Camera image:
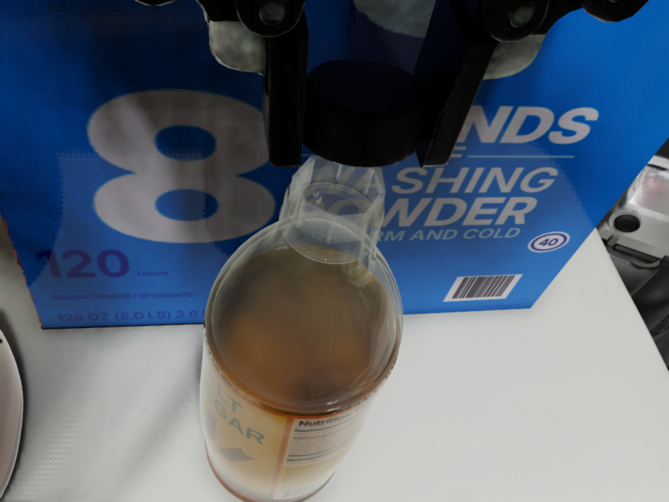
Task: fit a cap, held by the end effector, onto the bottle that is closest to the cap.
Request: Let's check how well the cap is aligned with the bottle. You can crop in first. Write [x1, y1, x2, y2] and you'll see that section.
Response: [260, 60, 490, 290]
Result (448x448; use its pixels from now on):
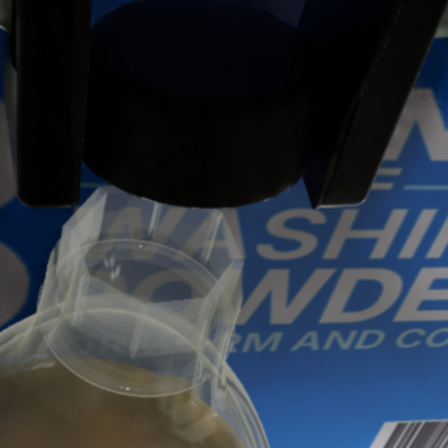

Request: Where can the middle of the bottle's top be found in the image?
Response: (153, 243)

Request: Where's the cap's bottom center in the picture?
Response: (191, 142)

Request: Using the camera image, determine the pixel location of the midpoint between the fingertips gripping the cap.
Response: (178, 163)

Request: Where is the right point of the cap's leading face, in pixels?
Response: (310, 160)

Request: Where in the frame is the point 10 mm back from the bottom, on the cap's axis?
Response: (200, 69)

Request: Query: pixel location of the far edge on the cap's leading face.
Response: (208, 86)

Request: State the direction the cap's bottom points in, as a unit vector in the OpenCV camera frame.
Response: [-0.08, 0.74, 0.67]

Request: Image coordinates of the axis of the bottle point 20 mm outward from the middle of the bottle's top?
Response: (182, 129)

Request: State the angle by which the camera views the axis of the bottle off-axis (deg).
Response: 45 degrees

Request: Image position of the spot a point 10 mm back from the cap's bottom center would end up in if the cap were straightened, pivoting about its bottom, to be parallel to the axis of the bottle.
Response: (208, 78)

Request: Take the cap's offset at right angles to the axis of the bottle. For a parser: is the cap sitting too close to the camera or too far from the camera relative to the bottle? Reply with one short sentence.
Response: It is too far from the camera.

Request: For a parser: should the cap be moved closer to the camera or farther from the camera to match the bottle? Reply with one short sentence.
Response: It should be moved closer to the camera.

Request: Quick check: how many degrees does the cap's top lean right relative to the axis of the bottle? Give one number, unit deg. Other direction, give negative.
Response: -7

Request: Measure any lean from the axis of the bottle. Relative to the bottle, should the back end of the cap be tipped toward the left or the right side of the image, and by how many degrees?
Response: Toward the right side, 7 degrees

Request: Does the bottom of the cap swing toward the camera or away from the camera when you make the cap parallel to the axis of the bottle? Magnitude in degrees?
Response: away, 9 degrees

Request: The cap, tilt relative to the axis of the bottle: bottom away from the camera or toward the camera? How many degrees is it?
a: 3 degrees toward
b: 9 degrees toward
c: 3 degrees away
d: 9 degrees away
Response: b

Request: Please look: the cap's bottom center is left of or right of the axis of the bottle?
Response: right

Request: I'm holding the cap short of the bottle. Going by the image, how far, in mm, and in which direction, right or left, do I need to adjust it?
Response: 1 mm, left
